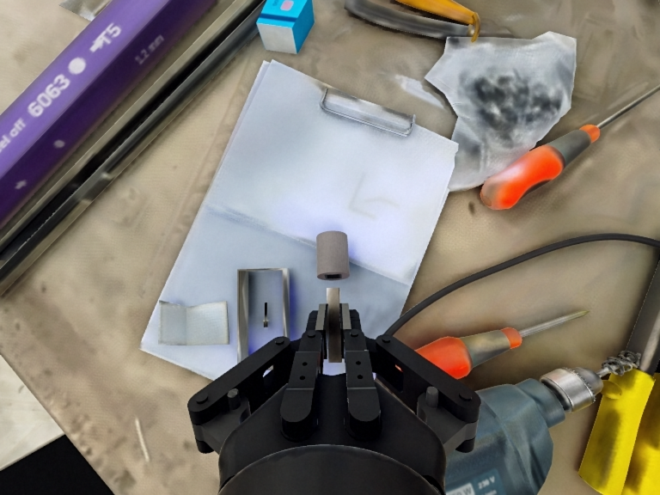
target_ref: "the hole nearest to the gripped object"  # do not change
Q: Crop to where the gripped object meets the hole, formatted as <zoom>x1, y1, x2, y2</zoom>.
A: <zoom>290, 250, 390, 350</zoom>
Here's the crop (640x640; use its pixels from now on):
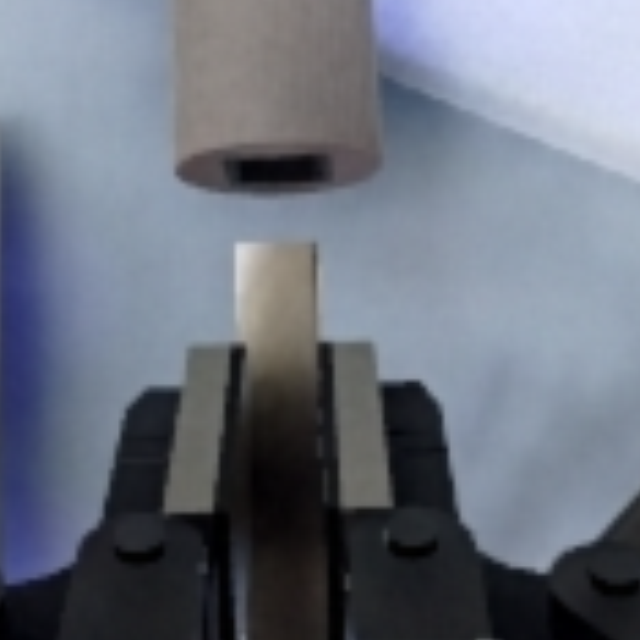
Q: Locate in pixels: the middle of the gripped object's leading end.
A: (278, 250)
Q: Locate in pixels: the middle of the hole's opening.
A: (278, 170)
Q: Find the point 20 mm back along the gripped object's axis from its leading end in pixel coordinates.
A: (283, 413)
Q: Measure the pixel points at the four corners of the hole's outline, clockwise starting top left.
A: (231, 160), (319, 156), (323, 179), (238, 183)
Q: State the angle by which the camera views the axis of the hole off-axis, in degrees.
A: 75
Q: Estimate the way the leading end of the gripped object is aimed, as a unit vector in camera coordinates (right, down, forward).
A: [-0.03, -0.93, 0.36]
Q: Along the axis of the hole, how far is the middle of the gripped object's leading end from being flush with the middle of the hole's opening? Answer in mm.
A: 11 mm
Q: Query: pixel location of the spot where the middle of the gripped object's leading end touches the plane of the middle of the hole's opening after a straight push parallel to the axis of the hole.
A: (275, 165)
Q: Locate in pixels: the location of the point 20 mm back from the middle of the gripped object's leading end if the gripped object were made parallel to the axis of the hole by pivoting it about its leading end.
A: (284, 413)
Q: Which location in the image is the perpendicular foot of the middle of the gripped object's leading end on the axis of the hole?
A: (281, 254)
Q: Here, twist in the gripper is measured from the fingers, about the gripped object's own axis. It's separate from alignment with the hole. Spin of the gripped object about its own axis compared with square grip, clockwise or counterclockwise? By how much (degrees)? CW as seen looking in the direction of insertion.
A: Unclear from this view: somewhere between 7° clockwise and 26° counterclockwise. A closer look or another angle would help.
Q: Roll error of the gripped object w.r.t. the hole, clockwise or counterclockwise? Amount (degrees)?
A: Hard to tell from this view: somewhere between 17° clockwise and 15° counterclockwise. I'd look again from closer, or from another side.
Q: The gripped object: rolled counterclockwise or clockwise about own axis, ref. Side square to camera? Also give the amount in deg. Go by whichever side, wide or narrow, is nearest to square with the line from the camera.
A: Can't tell exactly from this view: somewhere between 23° clockwise and 10° counterclockwise. I'd look again from closer, or from another side.
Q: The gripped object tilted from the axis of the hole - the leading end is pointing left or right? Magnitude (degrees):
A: 0°
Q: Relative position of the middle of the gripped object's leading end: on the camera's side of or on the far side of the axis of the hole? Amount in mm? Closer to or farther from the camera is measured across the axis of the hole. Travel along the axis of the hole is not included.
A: Unclear from this view: probably between 5 mm to the camera's side and 7 mm to the far side. I'd look again from closer, or from another side.
